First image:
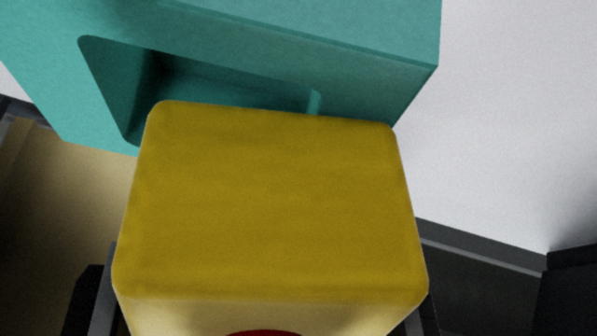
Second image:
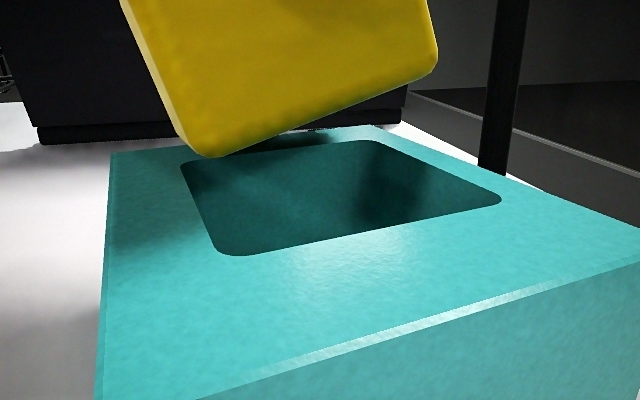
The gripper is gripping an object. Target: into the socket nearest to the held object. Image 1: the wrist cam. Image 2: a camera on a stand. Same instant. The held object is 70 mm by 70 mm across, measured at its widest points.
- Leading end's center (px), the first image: (264, 175)
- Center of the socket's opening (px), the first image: (206, 123)
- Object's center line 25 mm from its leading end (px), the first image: (264, 241)
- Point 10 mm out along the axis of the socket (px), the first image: (199, 148)
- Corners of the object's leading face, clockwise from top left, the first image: (158, 94), (389, 118), (334, 229), (170, 219)
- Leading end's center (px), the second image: (294, 114)
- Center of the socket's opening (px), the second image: (321, 178)
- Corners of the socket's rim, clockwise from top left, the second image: (177, 162), (370, 138), (513, 201), (220, 261)
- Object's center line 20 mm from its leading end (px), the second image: (272, 51)
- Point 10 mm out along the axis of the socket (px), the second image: (321, 144)
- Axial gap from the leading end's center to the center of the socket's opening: 14 mm
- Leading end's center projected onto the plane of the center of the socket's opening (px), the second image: (296, 157)
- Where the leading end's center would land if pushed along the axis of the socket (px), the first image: (273, 139)

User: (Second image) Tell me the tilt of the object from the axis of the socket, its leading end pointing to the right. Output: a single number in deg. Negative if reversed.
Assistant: 17

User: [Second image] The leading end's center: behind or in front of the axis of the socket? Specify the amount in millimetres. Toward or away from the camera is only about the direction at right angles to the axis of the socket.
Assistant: Behind, 22 mm

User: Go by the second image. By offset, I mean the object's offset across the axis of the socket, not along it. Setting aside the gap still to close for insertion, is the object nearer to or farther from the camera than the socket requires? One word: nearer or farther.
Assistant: farther

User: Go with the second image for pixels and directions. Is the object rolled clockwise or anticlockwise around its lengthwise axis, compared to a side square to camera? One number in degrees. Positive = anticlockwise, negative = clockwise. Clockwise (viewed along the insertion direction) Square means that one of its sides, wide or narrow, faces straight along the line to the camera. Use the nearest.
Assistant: 16

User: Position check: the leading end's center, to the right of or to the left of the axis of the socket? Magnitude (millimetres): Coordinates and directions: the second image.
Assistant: Left, 7 mm

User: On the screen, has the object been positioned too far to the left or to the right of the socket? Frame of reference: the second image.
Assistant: It has been positioned too far to the left.

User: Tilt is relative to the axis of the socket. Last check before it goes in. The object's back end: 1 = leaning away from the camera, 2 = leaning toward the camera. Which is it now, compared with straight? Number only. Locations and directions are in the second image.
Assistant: 1

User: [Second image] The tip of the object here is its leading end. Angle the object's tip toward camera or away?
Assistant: away

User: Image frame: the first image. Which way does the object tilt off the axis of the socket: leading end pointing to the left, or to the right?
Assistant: Left

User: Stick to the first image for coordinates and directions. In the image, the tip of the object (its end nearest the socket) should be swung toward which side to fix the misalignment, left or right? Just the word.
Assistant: right
